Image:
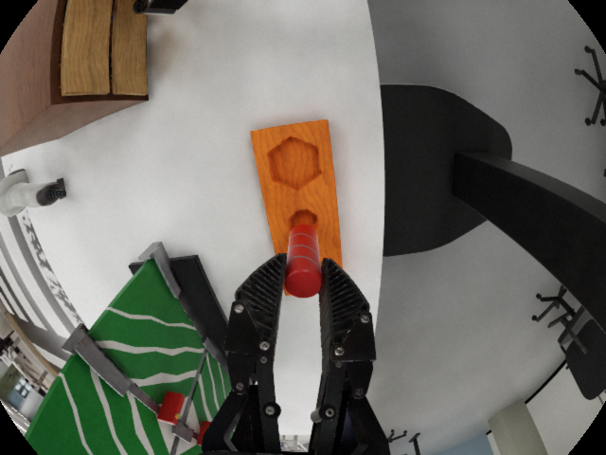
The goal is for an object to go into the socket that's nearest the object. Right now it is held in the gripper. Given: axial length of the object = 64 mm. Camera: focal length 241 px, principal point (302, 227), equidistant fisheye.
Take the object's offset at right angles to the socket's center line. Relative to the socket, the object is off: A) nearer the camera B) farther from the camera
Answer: B
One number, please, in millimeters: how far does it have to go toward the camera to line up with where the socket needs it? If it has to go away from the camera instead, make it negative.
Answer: +2.8 mm
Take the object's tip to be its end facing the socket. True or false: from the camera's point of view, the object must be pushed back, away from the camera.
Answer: False
